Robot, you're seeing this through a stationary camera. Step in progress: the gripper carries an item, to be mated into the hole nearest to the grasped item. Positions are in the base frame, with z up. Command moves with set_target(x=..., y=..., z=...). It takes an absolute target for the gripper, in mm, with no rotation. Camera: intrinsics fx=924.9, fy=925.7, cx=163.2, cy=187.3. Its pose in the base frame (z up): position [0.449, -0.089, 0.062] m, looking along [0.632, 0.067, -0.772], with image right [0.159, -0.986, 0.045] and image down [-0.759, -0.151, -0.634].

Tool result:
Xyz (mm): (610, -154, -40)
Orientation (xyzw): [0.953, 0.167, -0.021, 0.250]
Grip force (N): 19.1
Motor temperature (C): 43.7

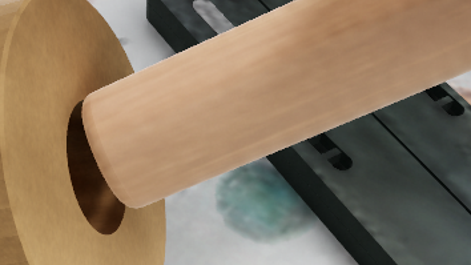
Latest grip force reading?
19.1 N

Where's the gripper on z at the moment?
-40
